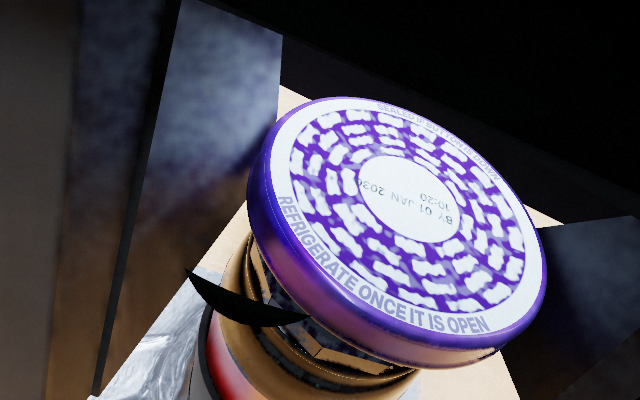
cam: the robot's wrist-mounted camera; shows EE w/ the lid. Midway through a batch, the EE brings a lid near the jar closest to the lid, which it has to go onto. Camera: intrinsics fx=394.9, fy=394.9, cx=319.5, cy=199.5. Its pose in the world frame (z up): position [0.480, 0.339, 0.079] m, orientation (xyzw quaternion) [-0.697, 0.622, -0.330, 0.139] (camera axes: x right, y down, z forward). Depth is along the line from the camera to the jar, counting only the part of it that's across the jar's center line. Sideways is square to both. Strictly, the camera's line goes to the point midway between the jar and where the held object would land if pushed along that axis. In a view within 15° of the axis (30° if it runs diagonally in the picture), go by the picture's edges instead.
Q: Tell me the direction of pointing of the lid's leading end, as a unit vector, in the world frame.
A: [-0.05, 0.05, -1.00]
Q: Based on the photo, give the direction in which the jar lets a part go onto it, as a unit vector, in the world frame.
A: [0.00, 0.00, -1.00]
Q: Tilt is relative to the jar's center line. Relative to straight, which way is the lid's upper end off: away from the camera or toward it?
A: Its upper end is off away from the camera.
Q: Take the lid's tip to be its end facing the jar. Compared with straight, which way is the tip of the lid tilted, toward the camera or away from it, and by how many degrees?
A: Toward the camera, 4°
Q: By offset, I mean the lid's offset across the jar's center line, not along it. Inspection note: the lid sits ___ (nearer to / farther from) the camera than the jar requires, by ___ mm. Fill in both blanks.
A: Nearer to, 4 mm
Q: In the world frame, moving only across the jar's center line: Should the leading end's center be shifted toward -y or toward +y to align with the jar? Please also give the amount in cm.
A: -y, 0.1 cm
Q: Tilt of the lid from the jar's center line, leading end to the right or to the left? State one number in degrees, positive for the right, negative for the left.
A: -1
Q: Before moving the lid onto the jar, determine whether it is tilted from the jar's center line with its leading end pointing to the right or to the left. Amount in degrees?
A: Left, 1 degree
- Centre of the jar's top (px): (367, 247)
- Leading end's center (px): (392, 218)
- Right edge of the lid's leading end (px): (520, 312)
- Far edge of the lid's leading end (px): (437, 156)
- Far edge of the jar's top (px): (411, 188)
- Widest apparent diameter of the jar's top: 232 px
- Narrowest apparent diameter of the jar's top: 177 px
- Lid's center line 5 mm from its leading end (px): (402, 204)
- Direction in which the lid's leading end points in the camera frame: [-0.34, 0.63, 0.70]
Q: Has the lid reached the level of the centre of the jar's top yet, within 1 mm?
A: No
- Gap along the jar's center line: 1.8 cm
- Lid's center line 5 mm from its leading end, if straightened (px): (402, 205)
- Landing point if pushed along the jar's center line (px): (363, 257)
